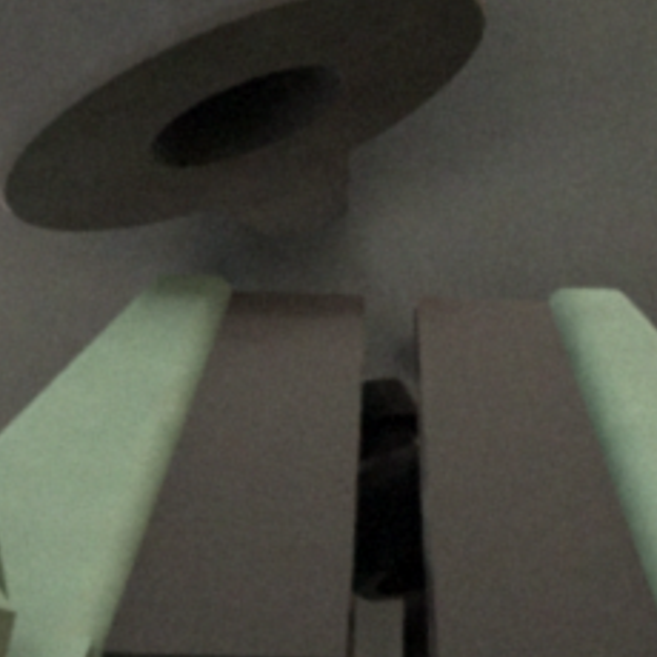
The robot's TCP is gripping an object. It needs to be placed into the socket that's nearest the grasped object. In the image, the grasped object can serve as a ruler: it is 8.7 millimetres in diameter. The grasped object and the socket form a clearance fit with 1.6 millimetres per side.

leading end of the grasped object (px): [361, 392]
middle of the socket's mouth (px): [248, 118]
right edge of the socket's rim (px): [346, 78]
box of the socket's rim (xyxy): [149, 65, 347, 167]
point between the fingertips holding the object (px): [384, 485]
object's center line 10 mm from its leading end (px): [415, 550]
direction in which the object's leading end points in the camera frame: [-0.31, -0.91, 0.28]
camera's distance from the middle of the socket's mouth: 10.5 cm
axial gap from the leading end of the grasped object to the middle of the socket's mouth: 17 mm
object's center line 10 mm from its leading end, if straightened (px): [427, 554]
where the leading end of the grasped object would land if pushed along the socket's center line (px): [254, 125]
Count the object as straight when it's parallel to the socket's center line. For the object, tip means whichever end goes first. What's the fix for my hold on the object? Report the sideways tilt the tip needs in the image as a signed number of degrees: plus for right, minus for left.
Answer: -3°
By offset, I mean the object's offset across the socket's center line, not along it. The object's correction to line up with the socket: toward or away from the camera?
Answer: Toward
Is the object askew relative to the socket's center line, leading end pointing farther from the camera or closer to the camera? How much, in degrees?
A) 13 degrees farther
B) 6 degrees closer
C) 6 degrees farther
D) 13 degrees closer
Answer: A
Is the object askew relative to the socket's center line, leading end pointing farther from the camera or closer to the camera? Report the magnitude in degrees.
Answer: farther, 13 degrees
